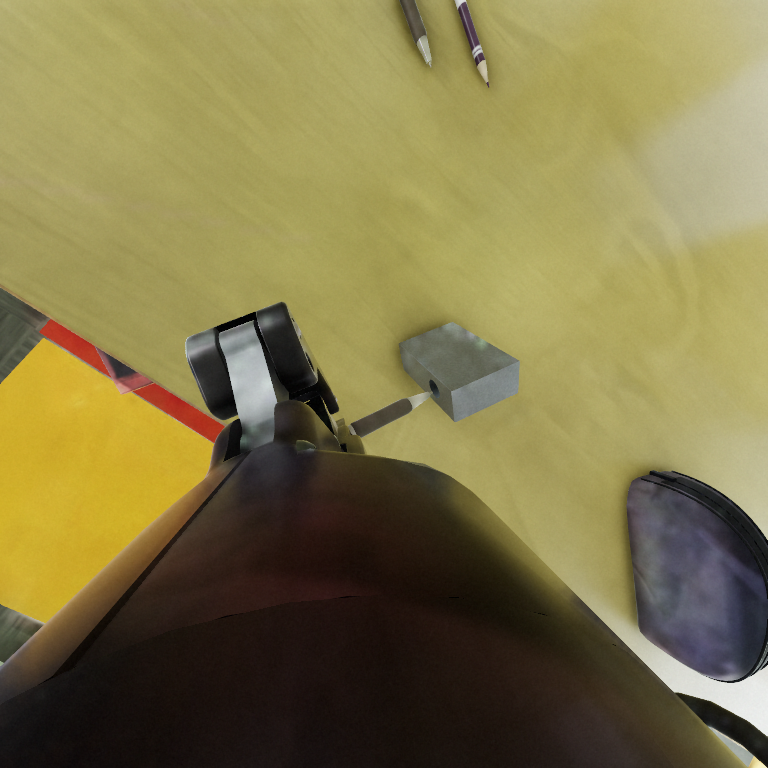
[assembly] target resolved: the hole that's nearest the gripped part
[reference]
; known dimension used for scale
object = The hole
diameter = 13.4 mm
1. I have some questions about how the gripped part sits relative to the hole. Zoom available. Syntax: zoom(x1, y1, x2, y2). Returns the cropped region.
zoom(370, 340, 470, 440)
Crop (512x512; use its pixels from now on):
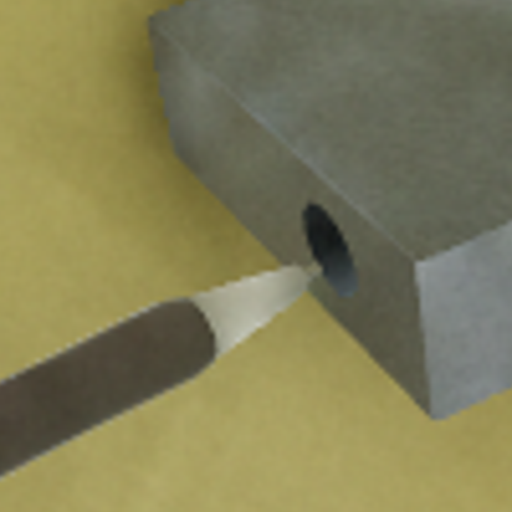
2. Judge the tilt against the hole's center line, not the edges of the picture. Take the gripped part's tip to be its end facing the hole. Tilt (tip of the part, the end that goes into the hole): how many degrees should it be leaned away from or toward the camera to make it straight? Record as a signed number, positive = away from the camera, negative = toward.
-9°
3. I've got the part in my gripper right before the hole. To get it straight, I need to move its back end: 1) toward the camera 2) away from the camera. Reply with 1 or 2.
2
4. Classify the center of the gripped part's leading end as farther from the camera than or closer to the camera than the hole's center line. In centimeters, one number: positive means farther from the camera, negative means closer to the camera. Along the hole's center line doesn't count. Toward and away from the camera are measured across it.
-0.71
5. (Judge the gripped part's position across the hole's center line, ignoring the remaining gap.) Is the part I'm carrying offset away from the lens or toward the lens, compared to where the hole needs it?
It's offset toward the lens.
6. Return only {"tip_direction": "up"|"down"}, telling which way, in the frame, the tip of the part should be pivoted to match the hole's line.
{"tip_direction": "down"}
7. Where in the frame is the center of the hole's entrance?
(329, 250)
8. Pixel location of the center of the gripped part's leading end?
(319, 268)
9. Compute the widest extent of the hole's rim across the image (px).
104
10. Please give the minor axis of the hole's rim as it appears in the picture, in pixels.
35
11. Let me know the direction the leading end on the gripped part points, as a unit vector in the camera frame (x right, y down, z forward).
[0.85, -0.39, 0.35]
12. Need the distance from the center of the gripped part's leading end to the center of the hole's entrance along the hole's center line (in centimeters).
0.47
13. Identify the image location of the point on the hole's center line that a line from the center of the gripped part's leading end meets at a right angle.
(298, 264)
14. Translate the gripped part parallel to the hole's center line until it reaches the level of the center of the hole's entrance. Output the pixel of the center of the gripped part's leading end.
(352, 253)
